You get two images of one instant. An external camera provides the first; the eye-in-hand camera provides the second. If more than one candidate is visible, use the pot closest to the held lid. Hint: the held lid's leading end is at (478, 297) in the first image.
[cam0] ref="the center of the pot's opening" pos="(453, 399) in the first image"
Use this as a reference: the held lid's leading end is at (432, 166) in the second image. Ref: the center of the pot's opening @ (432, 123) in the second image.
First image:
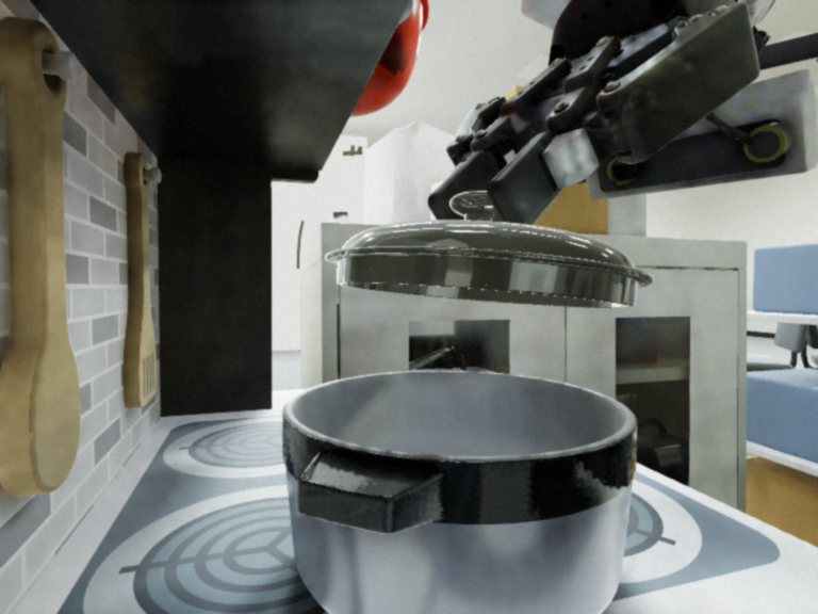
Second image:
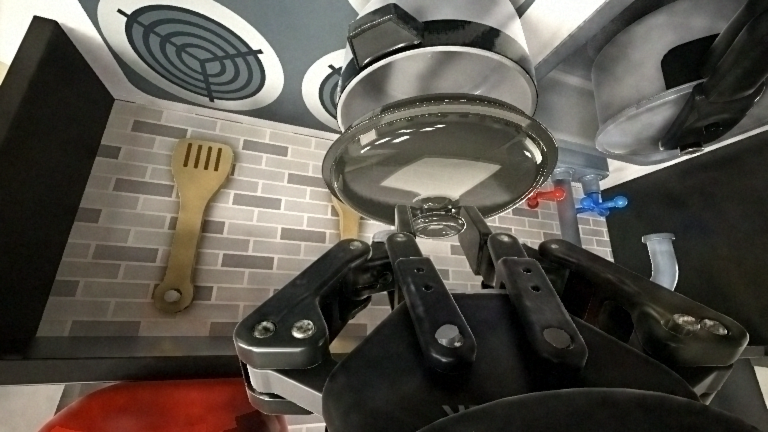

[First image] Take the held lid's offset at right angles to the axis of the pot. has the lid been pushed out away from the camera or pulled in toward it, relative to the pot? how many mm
pushed out away from the camera, 13.0 mm
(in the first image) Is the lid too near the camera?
No
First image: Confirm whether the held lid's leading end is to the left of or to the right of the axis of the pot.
right
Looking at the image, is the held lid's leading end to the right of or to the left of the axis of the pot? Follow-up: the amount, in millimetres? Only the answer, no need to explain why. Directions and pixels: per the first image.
9.4 mm right
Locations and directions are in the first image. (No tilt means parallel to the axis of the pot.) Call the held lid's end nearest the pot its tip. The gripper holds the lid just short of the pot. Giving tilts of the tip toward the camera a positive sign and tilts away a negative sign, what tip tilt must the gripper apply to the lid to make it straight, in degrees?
-3°
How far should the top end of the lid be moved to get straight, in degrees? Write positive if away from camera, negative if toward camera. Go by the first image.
-3°
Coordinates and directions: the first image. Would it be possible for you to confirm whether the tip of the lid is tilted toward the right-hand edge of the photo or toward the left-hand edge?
It is tilted toward the left-hand edge.
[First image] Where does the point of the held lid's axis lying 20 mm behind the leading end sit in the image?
(483, 247)
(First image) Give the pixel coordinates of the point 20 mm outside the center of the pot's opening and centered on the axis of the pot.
(453, 346)
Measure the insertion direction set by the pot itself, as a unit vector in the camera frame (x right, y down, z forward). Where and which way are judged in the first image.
[0.00, 1.00, 0.04]
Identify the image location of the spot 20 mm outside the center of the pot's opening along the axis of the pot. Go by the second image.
(433, 151)
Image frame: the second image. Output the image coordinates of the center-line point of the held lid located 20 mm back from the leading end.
(434, 198)
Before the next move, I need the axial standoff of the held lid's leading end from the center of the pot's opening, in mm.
38.3
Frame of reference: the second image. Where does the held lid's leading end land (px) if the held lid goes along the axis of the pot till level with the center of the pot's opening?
(431, 108)
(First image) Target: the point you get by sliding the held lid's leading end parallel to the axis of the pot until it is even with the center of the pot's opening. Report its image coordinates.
(477, 392)
